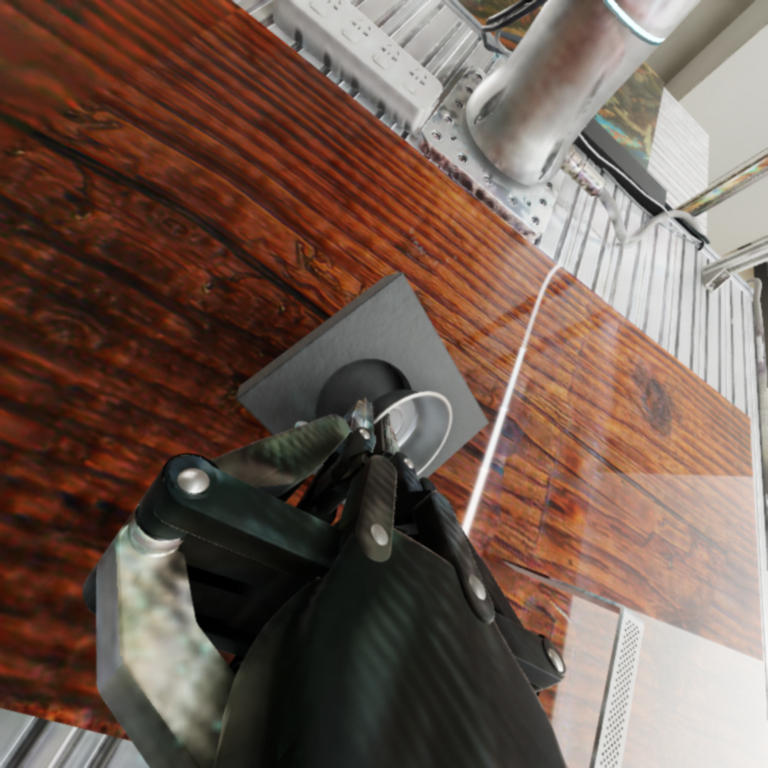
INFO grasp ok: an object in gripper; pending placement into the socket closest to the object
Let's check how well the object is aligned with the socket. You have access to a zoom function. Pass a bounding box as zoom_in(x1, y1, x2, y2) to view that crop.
zoom_in(270, 340, 460, 530)
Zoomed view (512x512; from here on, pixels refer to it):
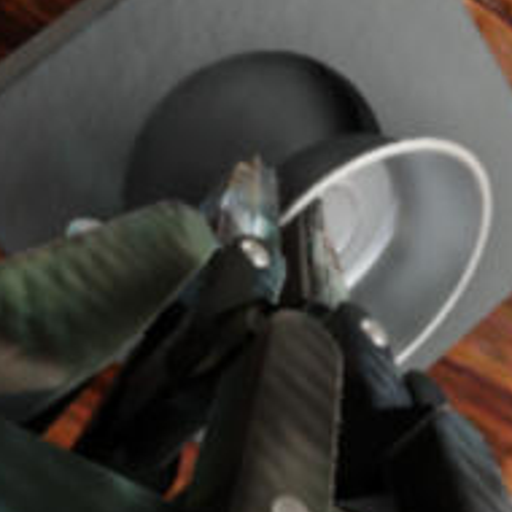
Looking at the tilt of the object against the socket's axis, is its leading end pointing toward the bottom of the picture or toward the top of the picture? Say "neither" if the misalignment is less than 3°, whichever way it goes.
Up
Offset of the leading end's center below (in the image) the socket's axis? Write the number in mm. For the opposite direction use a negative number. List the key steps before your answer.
Leading end at (310, 232), socket at (262, 187)
Gap along the axis ≈ 12.4 mm
Pushed straight in, it lands at (292, 214)
Its miss has a component of 31.4 px toward the bottom of the picture
Scale that way ≈ 3.77 px/mm
Offset = 31.4 / 3.77 = 8.3 mm
Answer: 8.3
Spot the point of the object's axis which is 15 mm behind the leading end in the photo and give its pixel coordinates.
(346, 270)
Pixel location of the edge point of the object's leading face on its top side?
(331, 134)
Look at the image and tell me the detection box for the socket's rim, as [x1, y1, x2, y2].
[122, 50, 386, 314]
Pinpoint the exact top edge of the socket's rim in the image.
(260, 50)
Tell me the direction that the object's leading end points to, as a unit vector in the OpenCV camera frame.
[-0.55, -0.49, 0.68]
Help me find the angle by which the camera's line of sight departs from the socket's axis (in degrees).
26
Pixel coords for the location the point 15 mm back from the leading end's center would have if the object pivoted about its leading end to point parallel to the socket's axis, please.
(334, 256)
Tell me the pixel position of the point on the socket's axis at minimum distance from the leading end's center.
(278, 203)
